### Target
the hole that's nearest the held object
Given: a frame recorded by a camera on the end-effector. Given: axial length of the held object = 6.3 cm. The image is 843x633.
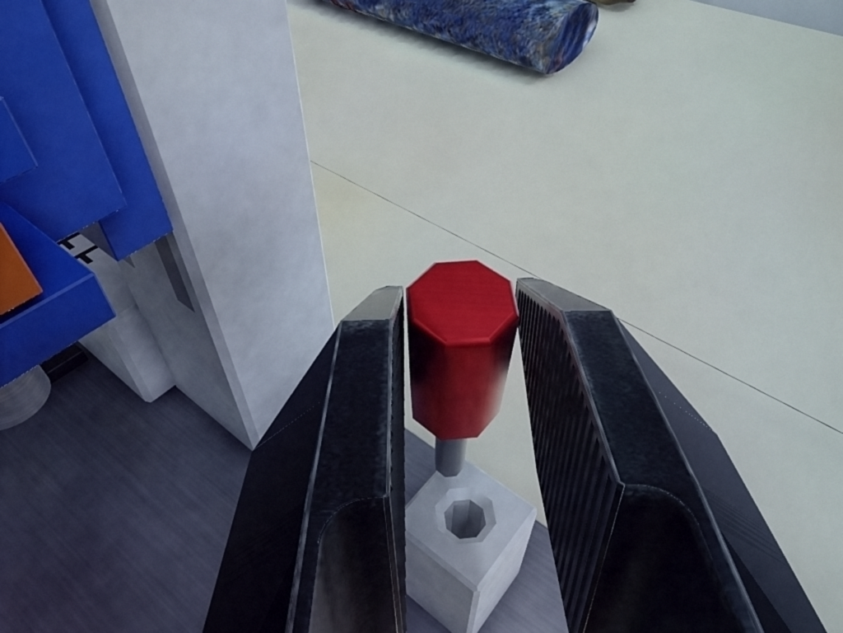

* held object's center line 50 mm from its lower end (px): [457, 349]
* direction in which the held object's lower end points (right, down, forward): [0.01, 0.58, 0.81]

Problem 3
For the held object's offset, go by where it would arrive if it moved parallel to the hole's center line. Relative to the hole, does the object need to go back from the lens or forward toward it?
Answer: Forward toward the lens, 6 mm.

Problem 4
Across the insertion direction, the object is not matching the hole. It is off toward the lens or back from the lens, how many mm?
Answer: Back from the lens, 6 mm.
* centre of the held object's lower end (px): [448, 471]

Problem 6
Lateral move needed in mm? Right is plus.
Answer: 5 mm

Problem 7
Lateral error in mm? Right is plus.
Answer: -5 mm
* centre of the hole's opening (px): [465, 514]

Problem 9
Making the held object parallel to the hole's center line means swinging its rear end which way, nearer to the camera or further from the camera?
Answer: further
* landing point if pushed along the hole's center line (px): [447, 489]
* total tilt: 8°
